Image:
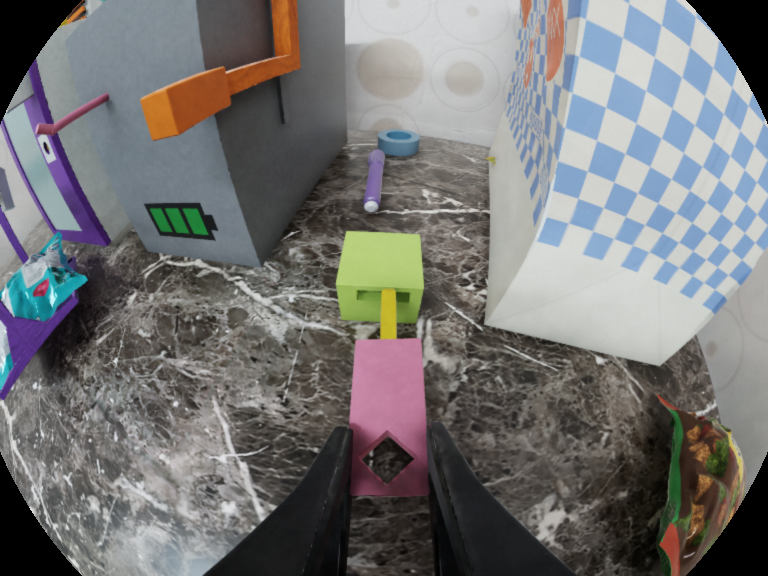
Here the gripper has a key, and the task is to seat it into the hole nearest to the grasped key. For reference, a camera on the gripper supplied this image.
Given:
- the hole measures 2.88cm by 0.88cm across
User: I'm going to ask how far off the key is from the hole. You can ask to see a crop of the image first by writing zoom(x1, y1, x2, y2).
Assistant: zoom(230, 230, 550, 550)
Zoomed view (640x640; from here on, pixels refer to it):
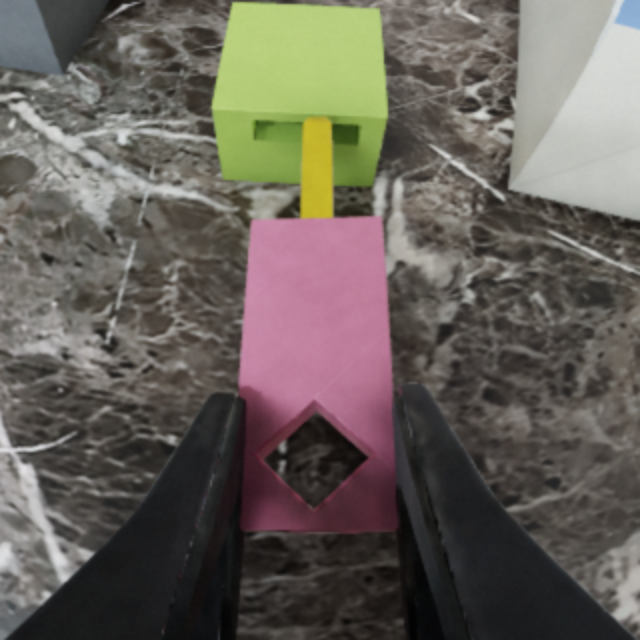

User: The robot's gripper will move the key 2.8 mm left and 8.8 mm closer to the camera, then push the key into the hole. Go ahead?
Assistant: Not yet. That move goes the wrong way. Swing the key's rear end 3 degrees farther from the camera, pivoting on its leading end. Twist it 5 degrees clockwise, as seen from its rear end. Move the key 2.8 mm left and 8.8 mm farther from the camera. Then slide it straight in.

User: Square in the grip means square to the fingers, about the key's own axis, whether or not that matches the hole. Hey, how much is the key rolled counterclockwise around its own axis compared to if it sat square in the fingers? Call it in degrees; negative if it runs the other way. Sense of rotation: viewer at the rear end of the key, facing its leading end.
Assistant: 2
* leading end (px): (317,122)
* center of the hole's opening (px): (306,132)
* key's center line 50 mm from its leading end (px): (316,306)
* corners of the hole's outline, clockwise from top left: (252,119), (361,125), (358,145), (253,140)
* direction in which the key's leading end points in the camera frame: [0.01, -0.73, 0.69]
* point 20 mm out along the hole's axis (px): (303,196)

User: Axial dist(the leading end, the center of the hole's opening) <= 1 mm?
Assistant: no
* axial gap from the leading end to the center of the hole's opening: 3.5 mm
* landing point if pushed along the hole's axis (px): (318,112)
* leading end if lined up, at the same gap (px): (306,143)
